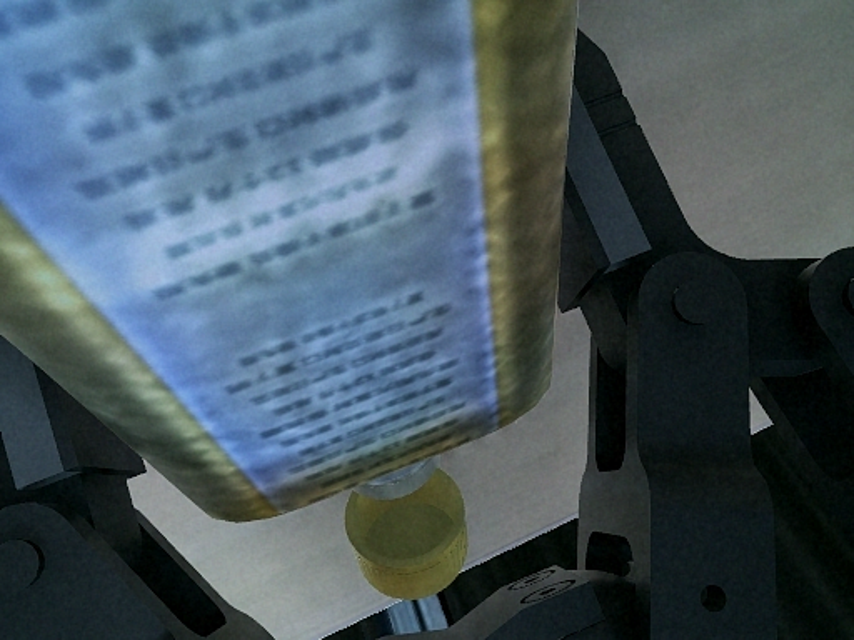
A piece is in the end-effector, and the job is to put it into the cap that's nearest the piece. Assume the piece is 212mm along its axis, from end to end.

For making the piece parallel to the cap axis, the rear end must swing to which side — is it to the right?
yes
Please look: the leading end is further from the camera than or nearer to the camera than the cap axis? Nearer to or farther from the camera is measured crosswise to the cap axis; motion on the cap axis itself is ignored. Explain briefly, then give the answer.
Leading end at (387, 447), cap at (404, 511)
Gap along the axis ≈ 24.4 mm
Pushed straight in, it lands at (400, 502)
Its miss has a component of 9.5 px further from the camera
Scale that way ≈ 3.47 px/mm
Offset = 9.5 / 3.47 = 2.7 mm
Answer: further
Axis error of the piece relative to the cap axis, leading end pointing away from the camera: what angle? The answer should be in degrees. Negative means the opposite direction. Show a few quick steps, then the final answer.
Leading end at (387, 447)
50 mm back along its center line: (345, 341)
If it were straight, that would be at (352, 293)
The difference has a component of 41.1 px nearer to the camera
At about 3.87 px/mm, that's 41.1 / 3.87 = 10.6 mm
Its rear end leans asin(10.6 / 50) = 12° that way, so its leading end points further from the camera
Answer: 12
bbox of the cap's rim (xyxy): [353, 467, 455, 559]
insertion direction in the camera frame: [0.10, 0.69, 0.72]
